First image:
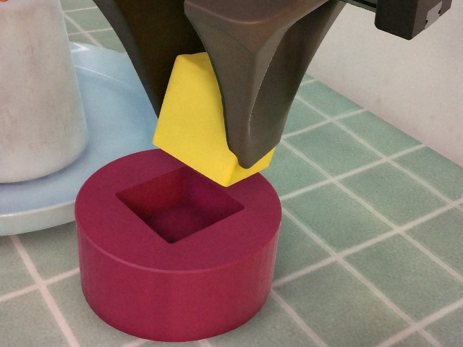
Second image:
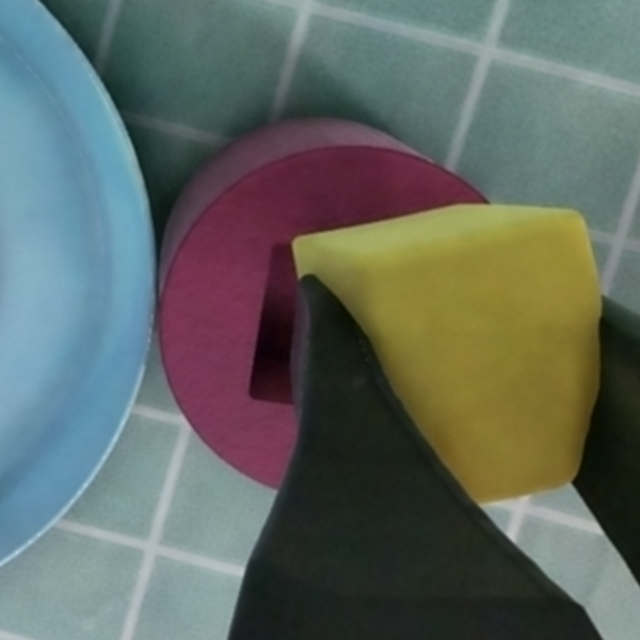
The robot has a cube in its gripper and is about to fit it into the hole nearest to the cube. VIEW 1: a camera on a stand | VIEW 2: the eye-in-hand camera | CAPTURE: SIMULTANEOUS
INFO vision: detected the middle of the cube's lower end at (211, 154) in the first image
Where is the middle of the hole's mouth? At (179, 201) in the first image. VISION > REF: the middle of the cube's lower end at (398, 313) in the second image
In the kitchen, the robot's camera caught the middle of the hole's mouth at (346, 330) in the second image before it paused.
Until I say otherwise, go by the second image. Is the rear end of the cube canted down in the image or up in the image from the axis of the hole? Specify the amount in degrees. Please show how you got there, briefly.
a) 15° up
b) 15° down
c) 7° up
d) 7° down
Leading end at (398, 313)
30 mm back along its center line: (491, 351)
If it were straight, that would be at (470, 410)
The difference has a component of 54.9 px up in the image
At about 6.86 px/mm, that's 54.9 / 6.86 = 8.0 mm
Its rear end leans asin(8.0 / 30) = 15° that way, so its leading end points down in the image
=> a
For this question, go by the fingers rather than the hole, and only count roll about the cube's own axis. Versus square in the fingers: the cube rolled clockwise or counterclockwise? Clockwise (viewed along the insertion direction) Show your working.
Across its leading end, its midline runs from (378, 217) to (418, 412)
Square in the fingers, that would run from (392, 216) to (403, 414)
So it's rolled about 9° counterclockwise
=> Counterclockwise
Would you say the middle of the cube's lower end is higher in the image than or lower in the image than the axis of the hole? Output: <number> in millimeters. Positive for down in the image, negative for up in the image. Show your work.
Leading end at (398, 313), hole at (346, 330)
Gap along the axis ≈ 18.0 mm
Pushed straight in, it lands at (369, 274)
Its miss has a component of 56.4 px up in the image
Scale that way ≈ 4.59 px/mm
Offset = 56.4 / 4.59 = 12.3 mm
=> -12.3
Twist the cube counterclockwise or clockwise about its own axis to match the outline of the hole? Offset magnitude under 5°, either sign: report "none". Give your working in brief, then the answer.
Across its leading end, its midline runs from (378, 217) to (418, 412)
Matched to the hole, that would run from (404, 217) to (392, 413)
So it's rolled about 16° counterclockwise
=> Clockwise
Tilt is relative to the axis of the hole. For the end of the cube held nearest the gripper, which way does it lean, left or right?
right
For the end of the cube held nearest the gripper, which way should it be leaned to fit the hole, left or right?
left
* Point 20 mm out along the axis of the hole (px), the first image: (181, 157)
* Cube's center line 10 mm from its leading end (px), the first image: (220, 131)
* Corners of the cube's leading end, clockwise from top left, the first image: (149, 142), (200, 126), (269, 166), (225, 187)
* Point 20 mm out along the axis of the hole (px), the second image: (375, 382)
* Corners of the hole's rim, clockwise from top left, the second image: (272, 236), (450, 259), (419, 423), (246, 400)
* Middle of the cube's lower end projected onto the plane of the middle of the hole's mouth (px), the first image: (209, 193)
